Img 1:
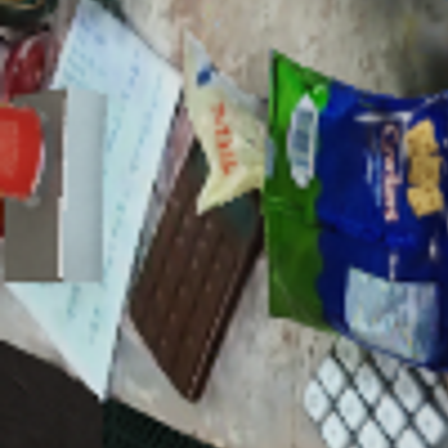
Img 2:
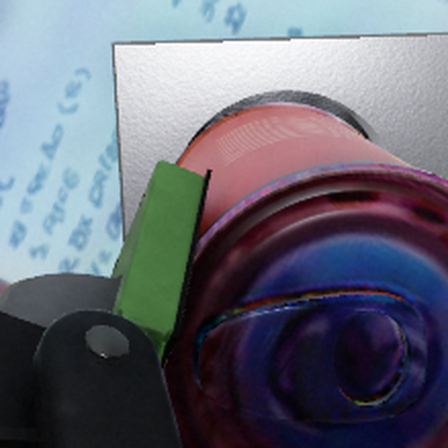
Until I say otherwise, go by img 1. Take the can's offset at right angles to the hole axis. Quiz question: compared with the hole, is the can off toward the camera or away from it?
Away from it
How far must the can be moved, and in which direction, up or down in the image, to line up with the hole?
2.4 mm down
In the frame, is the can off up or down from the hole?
up
